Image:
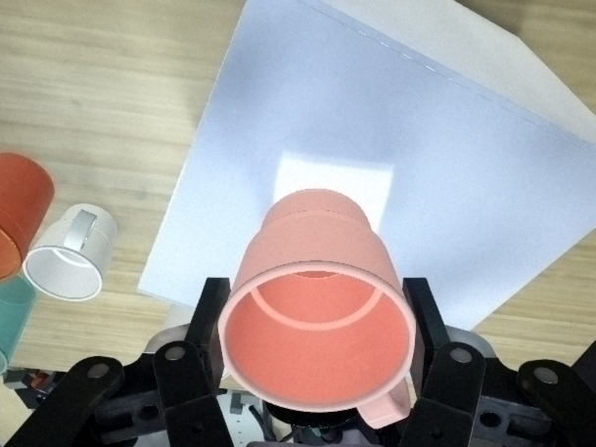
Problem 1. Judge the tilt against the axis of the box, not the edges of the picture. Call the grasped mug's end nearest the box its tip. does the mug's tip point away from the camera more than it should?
yes

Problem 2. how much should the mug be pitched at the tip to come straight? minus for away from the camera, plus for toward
+9.7°

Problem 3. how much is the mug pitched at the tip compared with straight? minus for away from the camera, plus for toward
-9.7°

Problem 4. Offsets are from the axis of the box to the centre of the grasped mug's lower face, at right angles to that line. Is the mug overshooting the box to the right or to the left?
left

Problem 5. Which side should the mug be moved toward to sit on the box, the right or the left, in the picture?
right

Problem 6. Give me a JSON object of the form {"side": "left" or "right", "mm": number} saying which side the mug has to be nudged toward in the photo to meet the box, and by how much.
{"side": "right", "mm": 19}

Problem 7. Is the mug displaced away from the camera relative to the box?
No
